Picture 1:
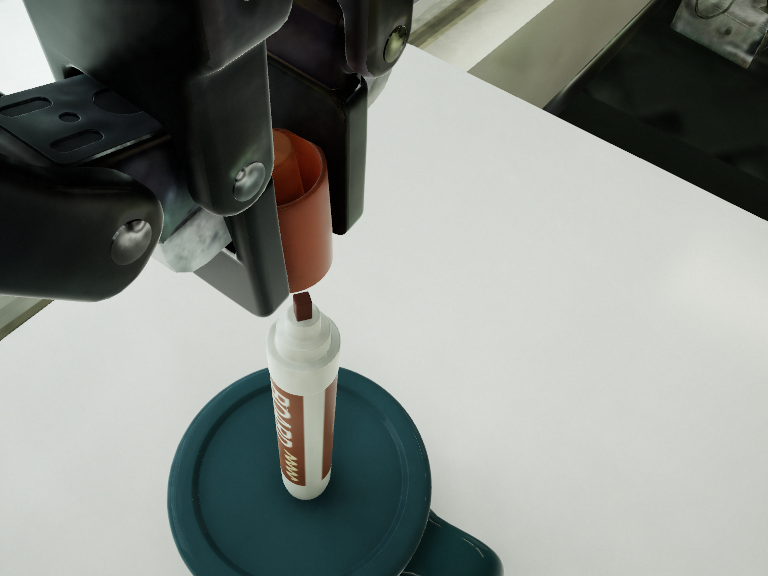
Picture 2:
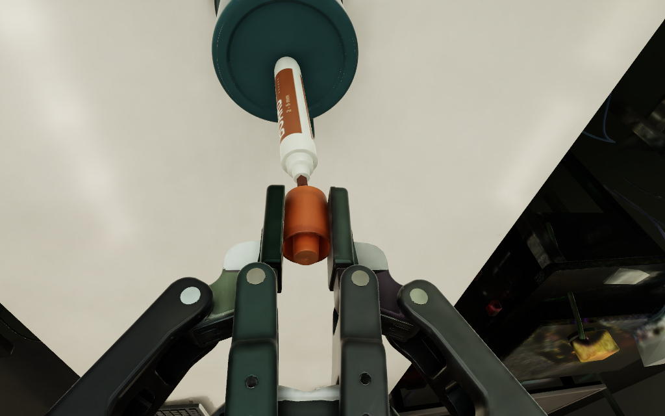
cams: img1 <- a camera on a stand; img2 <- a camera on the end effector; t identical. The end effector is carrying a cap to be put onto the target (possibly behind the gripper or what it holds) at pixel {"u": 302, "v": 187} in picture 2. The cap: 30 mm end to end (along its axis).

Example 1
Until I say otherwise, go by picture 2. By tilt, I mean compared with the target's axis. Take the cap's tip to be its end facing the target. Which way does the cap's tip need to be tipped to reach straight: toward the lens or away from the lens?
Toward the lens, by 4°.
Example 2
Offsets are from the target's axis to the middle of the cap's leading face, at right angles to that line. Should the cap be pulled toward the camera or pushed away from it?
pushed
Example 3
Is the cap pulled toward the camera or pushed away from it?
pulled
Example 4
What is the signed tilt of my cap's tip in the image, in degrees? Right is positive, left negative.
5°
